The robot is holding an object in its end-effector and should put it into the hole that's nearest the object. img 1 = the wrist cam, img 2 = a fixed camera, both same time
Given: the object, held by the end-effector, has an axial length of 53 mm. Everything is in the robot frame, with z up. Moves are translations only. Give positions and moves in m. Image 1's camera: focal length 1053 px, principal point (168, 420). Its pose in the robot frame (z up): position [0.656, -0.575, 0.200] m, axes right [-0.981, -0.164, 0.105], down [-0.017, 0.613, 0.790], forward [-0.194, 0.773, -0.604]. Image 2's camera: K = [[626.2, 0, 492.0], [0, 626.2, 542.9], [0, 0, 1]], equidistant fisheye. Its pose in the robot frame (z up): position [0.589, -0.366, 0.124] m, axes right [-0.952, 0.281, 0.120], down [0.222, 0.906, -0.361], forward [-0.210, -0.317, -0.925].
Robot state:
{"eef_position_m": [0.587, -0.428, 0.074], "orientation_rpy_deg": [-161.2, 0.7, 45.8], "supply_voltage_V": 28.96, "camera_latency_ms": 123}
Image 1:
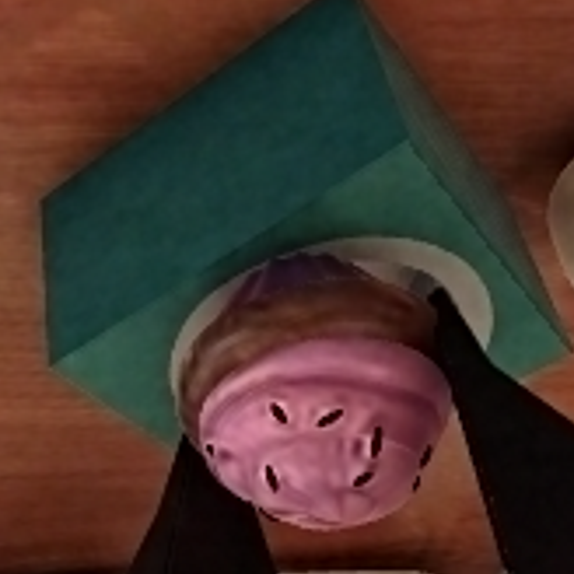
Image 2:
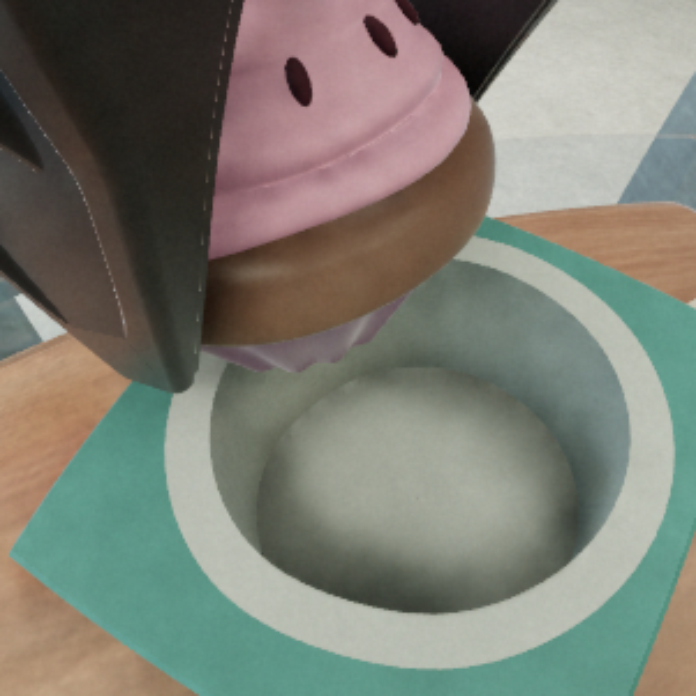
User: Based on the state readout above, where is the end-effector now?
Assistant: [0.587, -0.428, 0.074]
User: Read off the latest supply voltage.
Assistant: 28.96 V
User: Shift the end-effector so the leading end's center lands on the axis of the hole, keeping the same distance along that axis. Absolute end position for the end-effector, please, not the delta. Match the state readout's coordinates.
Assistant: [0.574, -0.408, 0.074]
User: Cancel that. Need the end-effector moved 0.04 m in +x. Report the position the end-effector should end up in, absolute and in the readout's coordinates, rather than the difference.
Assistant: [0.627, -0.428, 0.074]
